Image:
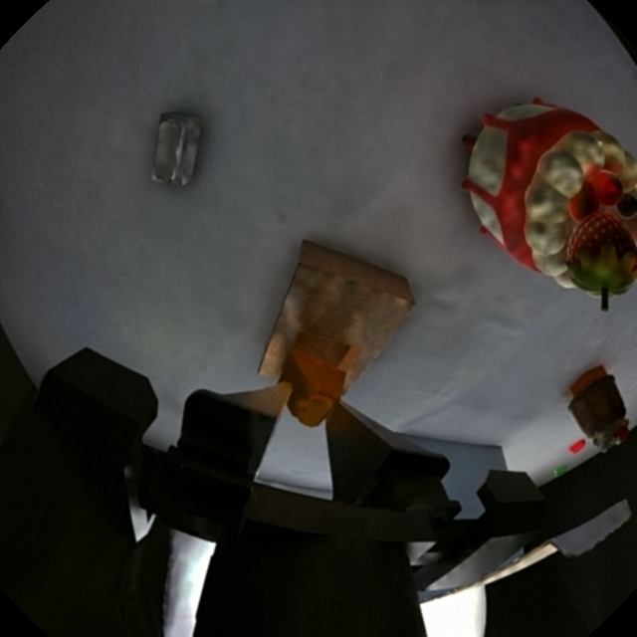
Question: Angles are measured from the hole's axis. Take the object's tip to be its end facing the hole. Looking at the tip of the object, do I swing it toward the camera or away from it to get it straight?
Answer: Toward

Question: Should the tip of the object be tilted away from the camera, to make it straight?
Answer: No

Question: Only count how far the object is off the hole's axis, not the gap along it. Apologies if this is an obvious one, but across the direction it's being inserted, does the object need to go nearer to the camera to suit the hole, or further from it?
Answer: nearer

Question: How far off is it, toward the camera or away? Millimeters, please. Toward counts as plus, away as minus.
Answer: -11 mm

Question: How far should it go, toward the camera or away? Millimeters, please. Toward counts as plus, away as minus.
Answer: +11 mm

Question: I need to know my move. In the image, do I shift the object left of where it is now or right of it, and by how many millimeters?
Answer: Right of it, 5 mm

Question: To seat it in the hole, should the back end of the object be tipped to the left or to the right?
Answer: right
